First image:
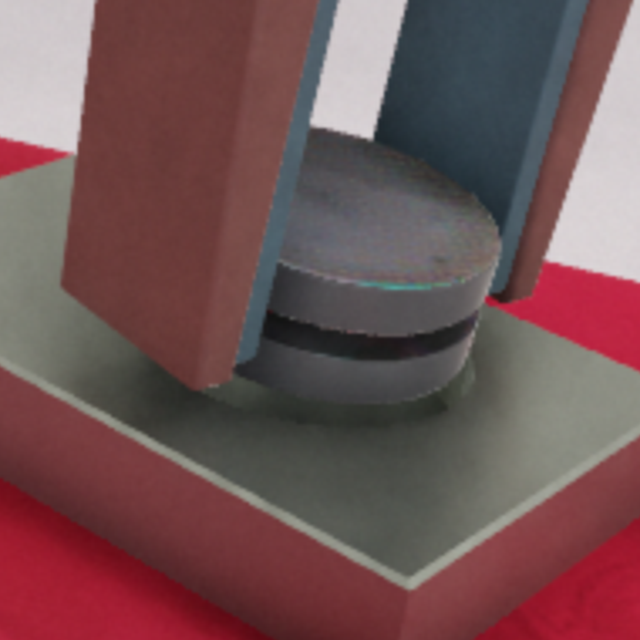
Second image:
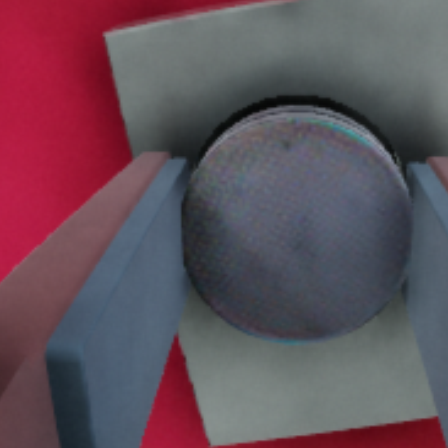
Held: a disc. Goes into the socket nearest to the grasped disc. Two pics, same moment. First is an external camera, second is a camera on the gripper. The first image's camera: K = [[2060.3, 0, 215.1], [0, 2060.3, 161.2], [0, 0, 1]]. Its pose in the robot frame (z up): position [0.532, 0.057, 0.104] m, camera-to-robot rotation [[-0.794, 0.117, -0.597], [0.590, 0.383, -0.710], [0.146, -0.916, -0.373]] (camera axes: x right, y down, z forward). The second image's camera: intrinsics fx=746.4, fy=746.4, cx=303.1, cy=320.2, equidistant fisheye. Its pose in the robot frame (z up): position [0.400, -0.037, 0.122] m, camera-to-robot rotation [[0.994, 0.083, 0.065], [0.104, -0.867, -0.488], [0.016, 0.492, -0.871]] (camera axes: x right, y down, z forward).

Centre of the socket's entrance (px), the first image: [304, 340]
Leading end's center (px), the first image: [304, 311]
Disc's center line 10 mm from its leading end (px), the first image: [329, 224]
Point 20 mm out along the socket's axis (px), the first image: [338, 155]
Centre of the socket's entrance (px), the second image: [297, 201]
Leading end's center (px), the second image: [297, 211]
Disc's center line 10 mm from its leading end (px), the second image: [297, 231]
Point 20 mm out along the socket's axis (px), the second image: [298, 254]
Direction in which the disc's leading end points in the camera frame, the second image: [-0.01, -0.40, 0.91]
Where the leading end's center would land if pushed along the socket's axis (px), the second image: [297, 205]
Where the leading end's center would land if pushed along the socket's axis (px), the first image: [300, 337]
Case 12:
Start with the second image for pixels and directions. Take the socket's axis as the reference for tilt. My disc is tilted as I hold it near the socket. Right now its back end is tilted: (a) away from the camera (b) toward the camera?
b
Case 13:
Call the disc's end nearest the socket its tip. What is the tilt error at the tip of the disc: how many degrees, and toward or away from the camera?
6° away from the camera
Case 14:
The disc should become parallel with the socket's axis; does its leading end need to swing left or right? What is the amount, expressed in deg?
Left, 1 degree
